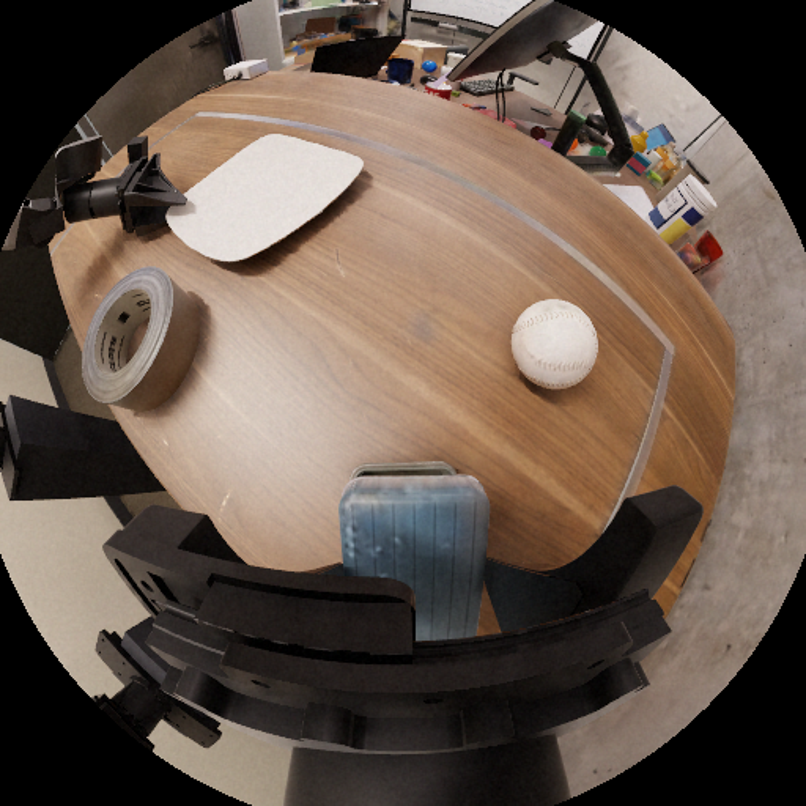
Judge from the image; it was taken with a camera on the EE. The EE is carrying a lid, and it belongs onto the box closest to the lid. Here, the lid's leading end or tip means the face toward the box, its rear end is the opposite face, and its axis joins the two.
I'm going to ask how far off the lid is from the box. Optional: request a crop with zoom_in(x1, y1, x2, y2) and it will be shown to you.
zoom_in(230, 380, 580, 730)
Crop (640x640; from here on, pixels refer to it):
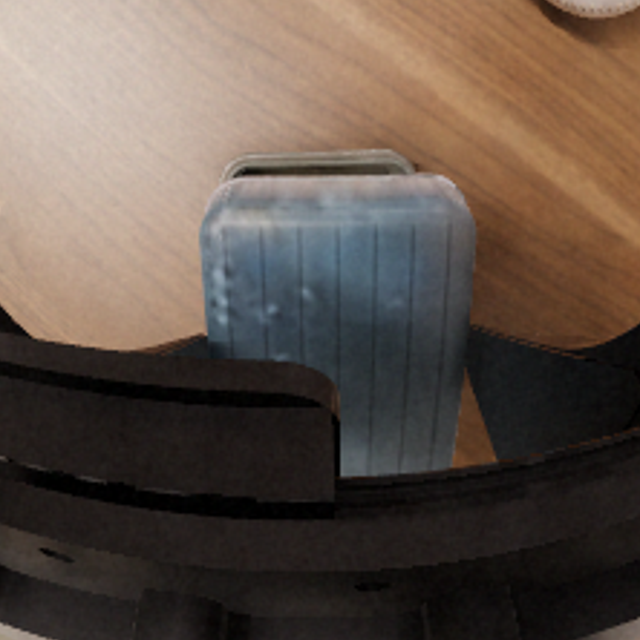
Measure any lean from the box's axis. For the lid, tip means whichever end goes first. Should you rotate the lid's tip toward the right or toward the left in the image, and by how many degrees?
Toward the left, 8°
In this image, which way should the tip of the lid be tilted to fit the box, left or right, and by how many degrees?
Left, 8 degrees
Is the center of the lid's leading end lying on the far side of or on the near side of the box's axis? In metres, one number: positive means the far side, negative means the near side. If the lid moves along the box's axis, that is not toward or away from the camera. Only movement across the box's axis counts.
0.004
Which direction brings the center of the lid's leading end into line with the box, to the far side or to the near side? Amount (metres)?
0.004 m to the near side
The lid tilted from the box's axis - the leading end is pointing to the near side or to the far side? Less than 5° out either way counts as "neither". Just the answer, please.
near side
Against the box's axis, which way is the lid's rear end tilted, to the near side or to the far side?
far side
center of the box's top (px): [323, 303]
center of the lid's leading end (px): [336, 350]
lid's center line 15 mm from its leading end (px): [338, 375]
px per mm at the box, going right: 2.6
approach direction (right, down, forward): [-0.08, 0.18, 0.98]
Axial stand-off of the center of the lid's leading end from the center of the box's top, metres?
Can't tell exactly at this size: probably 0.029 to 0.052 m. A closer look would help.
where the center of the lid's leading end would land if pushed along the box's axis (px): [325, 313]
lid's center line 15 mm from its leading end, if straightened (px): [342, 367]
